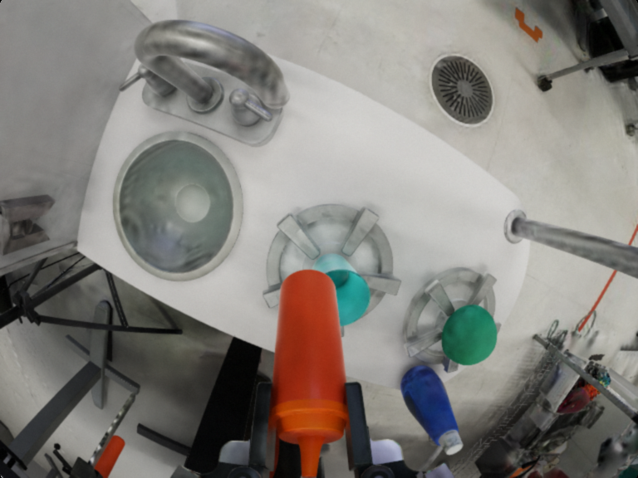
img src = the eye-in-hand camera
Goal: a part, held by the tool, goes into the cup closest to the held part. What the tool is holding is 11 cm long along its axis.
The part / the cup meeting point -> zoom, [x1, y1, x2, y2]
[90, 118, 450, 478]
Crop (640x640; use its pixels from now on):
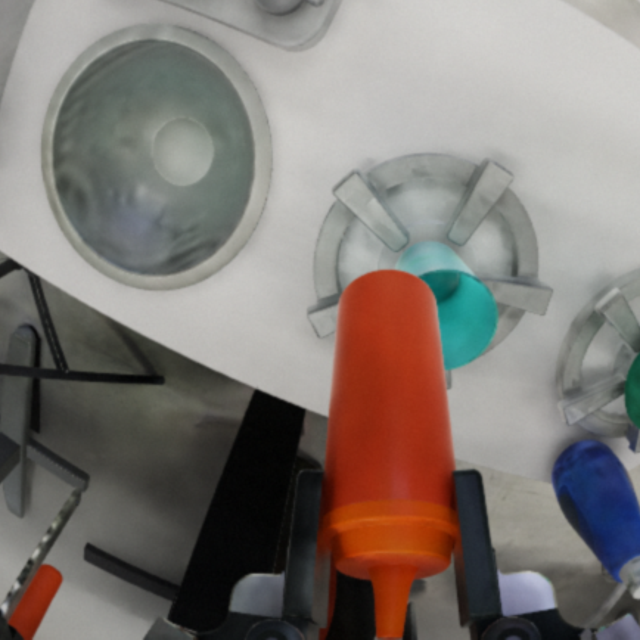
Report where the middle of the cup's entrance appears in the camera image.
[443, 322]
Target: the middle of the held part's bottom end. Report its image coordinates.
[387, 307]
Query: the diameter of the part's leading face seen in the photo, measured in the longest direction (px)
97
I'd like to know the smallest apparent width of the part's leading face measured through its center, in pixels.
75
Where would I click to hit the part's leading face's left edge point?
[339, 314]
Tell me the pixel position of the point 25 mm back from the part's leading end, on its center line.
[389, 357]
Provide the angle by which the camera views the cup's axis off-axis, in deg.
25
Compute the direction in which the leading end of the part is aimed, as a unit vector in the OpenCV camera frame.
[-0.07, -0.48, 0.87]
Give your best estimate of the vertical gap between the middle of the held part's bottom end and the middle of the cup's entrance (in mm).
30
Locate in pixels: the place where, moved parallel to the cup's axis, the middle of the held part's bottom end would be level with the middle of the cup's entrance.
[385, 279]
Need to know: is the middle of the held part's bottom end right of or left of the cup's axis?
left
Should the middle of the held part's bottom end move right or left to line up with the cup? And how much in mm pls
20 mm right
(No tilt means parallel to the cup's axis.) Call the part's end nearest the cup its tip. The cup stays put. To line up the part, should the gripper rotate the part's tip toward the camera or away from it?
Rotate the tip 17° away from the camera.
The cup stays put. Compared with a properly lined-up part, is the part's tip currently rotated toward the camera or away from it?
The tip is rotated 17° toward the camera.
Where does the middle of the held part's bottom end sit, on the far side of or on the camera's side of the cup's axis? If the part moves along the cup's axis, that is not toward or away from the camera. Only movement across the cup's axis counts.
camera's side
